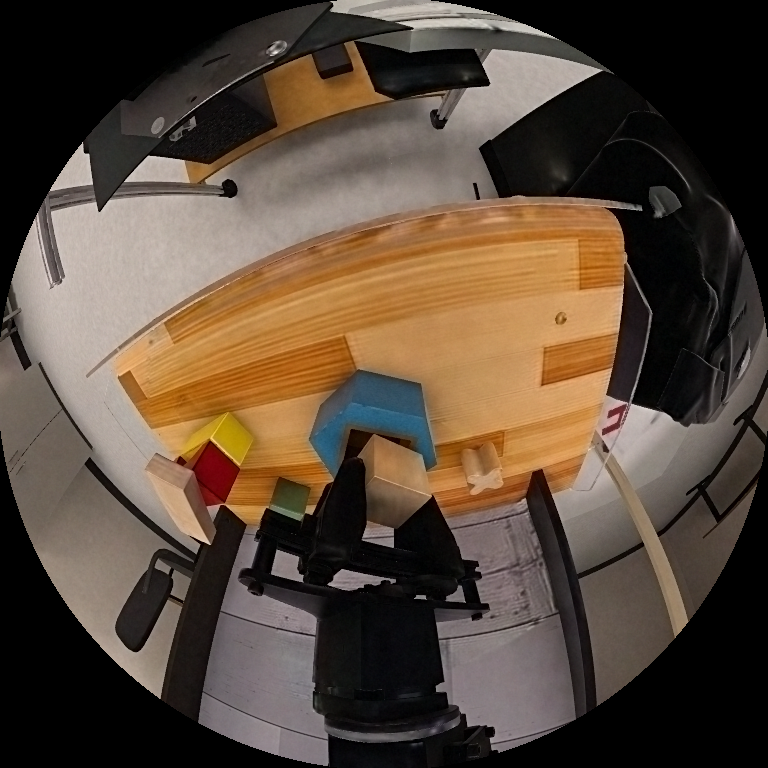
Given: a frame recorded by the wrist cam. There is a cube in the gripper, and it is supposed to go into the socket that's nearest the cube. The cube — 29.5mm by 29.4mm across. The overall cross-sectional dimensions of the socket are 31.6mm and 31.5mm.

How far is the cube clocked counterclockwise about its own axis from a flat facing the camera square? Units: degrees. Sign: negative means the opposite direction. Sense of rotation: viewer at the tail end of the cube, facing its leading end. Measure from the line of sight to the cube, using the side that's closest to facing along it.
-33.4
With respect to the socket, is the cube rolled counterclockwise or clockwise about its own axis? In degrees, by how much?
Clockwise, 16.6 deg
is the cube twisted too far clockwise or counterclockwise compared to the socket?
clockwise
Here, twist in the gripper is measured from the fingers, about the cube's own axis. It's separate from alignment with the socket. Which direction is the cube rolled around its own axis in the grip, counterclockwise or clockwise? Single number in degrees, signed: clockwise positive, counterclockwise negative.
1.0
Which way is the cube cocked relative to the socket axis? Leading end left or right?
Left
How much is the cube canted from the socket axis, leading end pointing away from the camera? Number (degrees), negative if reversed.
7.8
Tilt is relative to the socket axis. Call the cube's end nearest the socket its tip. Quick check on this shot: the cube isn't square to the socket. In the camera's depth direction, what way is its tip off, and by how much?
Away from the camera, 7.8°
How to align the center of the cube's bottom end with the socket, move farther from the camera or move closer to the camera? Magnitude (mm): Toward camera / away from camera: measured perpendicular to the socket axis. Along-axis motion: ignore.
Closer, 1.0 mm
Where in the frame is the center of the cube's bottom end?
(384, 463)
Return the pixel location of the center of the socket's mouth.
(374, 454)
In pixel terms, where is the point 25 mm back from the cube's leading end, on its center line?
(386, 498)
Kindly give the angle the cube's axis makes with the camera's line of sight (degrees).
42.7 deg
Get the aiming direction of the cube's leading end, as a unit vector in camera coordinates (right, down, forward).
[-0.04, -0.43, 0.90]
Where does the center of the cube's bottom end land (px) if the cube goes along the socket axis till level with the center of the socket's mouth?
(384, 456)
